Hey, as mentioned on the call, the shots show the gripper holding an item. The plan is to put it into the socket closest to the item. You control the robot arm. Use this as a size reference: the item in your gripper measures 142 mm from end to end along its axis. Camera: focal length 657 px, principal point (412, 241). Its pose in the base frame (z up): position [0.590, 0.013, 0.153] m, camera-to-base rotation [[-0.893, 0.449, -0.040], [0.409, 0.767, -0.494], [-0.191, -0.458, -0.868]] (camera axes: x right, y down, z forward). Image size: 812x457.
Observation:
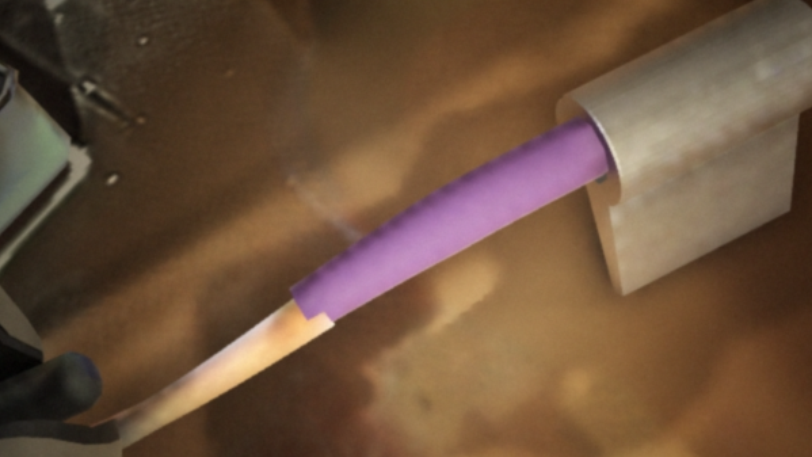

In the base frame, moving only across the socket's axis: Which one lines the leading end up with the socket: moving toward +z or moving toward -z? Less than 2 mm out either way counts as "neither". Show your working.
Move toward the bottom of the picture ≈ 0.8 mm, along [0.00, 0.87, -0.50]
Move further from the camera ≈ 5.4 mm, along [0.00, -0.50, -0.87]
z: 0.8 × -0.5 + 5.4 × -0.87 = -5.1 mm
Answer: -z
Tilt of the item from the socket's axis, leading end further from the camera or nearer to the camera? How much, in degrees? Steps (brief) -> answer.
If it were straight, the item would be seen about 71° from end-on
It's seen about 71° from end-on
Its back end leans 71 - 71 = 0°
Answer: 0°
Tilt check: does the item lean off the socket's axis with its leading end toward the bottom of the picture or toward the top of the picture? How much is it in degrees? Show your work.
Leading end at (590, 145)
50 mm back along its center line: (359, 265)
If it were straight, that would be at (358, 262)
The difference has a component of 2.7 px toward the bottom of the picture
At about 5.27 px/mm, that's 2.7 / 5.27 = 0.5 mm
Its back end leans asin(0.5 / 50) = 1° that way, so its leading end points toward the top of the picture
Answer: up, 1°
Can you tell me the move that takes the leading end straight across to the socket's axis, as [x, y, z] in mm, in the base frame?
[0.0, -2.0, -5.1]
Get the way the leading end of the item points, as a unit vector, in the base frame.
[-1.00, -0.01, 0.01]
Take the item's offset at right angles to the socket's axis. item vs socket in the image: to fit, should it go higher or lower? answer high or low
low
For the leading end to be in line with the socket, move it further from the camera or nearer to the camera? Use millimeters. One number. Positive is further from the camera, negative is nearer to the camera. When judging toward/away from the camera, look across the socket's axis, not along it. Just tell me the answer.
5.4
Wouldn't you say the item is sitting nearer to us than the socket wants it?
Yes
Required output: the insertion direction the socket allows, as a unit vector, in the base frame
[-1.00, 0.00, 0.00]
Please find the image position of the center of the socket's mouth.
(586, 152)
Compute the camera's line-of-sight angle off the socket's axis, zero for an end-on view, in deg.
71°
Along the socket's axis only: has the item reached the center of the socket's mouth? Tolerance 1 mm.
yes
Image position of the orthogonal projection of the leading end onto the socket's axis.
(584, 153)
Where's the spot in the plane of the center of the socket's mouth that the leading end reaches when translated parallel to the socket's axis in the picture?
(593, 144)
